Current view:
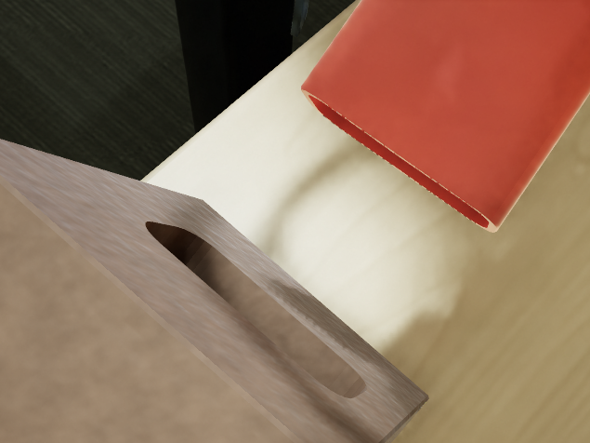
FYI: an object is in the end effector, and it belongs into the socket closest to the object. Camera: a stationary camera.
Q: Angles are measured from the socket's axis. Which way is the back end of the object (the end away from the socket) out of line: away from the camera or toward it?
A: Away from the camera
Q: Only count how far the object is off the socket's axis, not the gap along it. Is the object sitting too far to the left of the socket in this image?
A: No
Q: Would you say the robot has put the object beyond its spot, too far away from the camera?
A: Yes
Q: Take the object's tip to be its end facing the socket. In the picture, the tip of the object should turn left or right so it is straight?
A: left
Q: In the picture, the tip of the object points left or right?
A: right
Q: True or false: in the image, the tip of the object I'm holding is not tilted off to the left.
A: True
